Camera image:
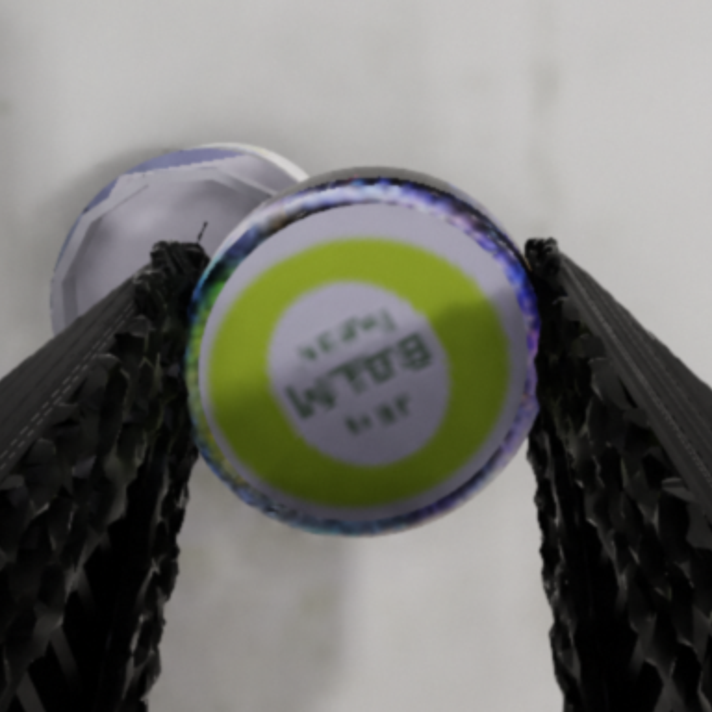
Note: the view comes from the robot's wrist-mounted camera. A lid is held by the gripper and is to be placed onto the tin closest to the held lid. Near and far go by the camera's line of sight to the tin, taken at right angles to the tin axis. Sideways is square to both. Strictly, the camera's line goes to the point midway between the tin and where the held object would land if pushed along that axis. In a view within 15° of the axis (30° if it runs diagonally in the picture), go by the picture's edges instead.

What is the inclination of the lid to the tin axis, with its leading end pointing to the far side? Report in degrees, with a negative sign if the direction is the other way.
-7
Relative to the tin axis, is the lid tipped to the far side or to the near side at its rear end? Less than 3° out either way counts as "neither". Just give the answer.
far side
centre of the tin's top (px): [188, 305]
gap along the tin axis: 11 mm
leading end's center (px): [364, 341]
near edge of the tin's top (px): [239, 176]
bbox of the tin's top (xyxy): [51, 169, 324, 439]
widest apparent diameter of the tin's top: 278 px
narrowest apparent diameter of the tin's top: 269 px
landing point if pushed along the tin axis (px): [363, 315]
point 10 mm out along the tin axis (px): [170, 326]
